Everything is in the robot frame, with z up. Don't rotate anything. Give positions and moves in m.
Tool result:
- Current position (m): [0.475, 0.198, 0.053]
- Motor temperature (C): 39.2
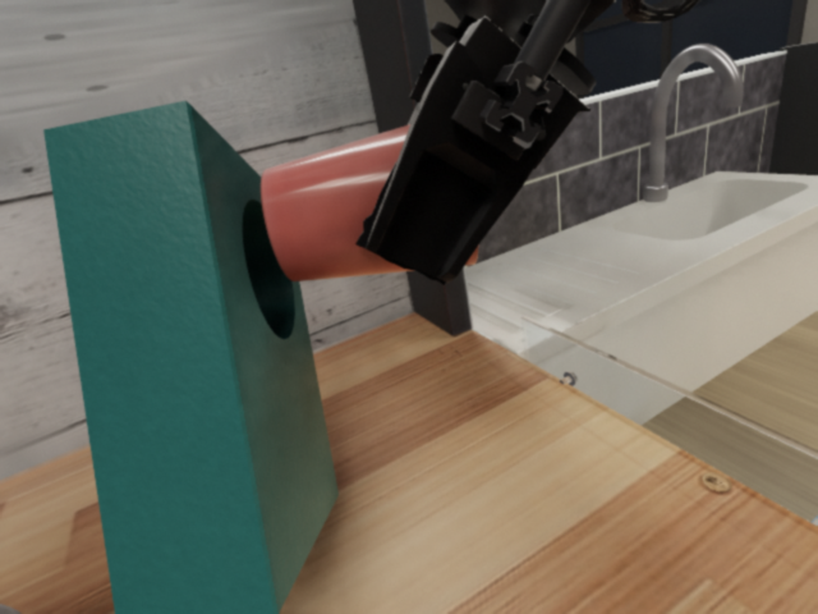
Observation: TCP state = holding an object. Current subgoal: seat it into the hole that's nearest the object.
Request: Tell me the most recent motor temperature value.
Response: 39.2 C
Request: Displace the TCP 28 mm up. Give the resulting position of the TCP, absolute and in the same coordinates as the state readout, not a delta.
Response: [0.475, 0.198, 0.081]
